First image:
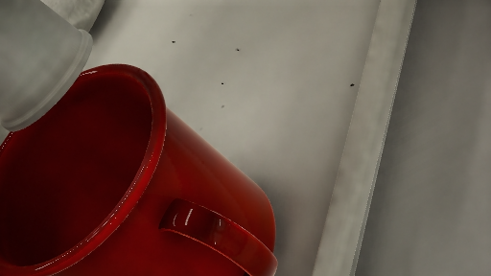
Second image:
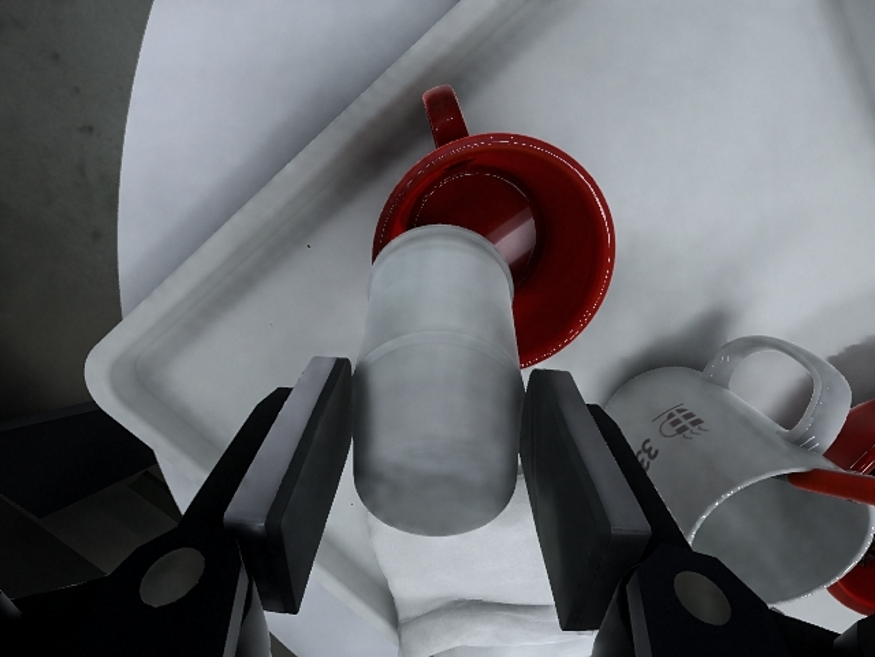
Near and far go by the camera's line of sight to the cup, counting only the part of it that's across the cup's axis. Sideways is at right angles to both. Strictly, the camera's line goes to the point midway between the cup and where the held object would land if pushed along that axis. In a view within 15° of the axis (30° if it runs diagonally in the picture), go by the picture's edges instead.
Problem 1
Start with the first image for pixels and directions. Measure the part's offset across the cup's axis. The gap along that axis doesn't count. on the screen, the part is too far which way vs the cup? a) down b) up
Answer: b
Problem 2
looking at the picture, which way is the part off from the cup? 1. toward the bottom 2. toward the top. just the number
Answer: 2
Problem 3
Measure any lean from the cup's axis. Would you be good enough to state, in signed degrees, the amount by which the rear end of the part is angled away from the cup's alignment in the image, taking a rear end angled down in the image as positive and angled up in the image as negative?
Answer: -2°
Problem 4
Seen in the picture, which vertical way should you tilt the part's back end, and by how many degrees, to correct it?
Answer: Down, 2°
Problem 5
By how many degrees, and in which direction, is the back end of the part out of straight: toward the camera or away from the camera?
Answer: 14°, away from the camera
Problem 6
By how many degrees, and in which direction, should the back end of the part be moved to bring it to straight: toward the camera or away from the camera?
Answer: 14°, toward the camera
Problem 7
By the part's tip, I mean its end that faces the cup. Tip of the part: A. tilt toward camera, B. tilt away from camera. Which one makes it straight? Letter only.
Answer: B
